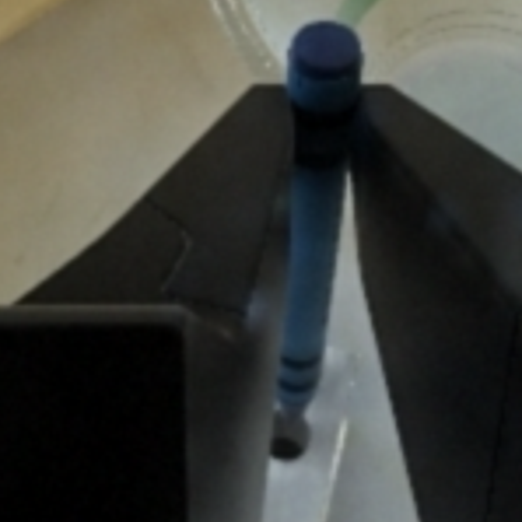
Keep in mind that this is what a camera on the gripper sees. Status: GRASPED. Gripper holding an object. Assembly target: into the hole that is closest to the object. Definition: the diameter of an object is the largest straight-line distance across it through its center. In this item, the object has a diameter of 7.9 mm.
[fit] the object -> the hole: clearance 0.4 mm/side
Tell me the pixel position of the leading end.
[292, 414]
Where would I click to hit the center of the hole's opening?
[285, 434]
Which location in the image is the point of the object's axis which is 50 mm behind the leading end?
[308, 239]
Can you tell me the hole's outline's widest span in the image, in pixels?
53 px
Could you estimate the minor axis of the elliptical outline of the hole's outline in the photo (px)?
51 px
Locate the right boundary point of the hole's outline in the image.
[310, 438]
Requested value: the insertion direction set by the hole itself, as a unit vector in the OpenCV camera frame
[-0.04, 0.66, 0.75]
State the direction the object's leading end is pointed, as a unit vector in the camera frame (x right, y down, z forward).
[-0.03, 0.71, 0.70]
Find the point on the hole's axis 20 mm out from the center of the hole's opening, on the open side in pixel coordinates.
[291, 386]
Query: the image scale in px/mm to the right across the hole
5.9
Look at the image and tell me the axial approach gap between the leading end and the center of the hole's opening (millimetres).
7.2 mm
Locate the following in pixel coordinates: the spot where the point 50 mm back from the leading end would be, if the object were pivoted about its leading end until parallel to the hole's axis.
[314, 263]
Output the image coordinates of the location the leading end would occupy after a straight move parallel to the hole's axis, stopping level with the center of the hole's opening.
[290, 430]
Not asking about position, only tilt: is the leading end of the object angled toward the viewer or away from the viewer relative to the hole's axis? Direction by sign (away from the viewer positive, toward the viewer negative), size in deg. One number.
-3.8
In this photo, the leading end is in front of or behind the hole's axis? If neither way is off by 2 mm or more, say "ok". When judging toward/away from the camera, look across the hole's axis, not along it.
ok
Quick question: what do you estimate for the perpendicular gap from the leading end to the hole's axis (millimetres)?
1.0 mm
